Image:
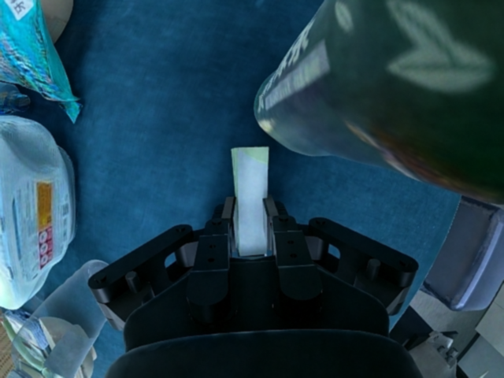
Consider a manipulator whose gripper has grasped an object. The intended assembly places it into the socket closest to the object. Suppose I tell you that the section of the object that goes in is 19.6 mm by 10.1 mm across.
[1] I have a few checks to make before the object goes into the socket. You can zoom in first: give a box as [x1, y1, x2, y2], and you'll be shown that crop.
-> [170, 150, 330, 310]
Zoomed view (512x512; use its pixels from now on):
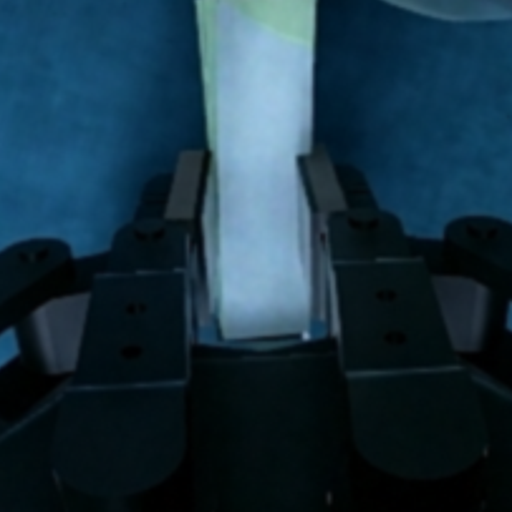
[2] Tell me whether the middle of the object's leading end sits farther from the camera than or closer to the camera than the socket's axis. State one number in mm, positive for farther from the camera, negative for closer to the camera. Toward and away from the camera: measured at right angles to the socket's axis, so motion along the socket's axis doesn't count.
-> -7.4
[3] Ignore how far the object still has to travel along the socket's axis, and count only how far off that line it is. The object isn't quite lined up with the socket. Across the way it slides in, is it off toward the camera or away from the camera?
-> toward
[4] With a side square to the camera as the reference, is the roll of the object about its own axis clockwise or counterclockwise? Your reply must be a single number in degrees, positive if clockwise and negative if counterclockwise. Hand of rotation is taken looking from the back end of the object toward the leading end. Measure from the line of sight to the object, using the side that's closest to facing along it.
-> -8
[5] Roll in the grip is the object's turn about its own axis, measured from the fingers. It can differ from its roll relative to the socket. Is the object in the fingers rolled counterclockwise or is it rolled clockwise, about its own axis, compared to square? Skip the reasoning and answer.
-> Counterclockwise
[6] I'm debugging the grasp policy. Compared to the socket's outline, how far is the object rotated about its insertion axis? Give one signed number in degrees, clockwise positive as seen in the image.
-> -5°
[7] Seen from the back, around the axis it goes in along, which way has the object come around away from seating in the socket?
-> Counterclockwise
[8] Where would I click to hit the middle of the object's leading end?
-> [263, 328]
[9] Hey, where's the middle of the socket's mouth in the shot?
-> [261, 328]
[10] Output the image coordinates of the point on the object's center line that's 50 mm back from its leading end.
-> [260, 112]
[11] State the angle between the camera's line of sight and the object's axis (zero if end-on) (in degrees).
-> 62°
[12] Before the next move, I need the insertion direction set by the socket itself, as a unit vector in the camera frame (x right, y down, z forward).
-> [0.00, 0.98, 0.21]
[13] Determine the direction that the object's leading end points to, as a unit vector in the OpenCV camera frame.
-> [0.01, 0.98, 0.20]
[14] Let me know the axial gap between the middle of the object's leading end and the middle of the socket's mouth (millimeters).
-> 4.0 mm
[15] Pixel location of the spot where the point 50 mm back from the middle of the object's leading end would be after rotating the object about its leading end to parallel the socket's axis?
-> [262, 112]
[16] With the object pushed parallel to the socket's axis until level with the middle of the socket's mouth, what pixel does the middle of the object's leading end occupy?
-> [263, 343]
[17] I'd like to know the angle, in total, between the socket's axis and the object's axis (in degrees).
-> 1°
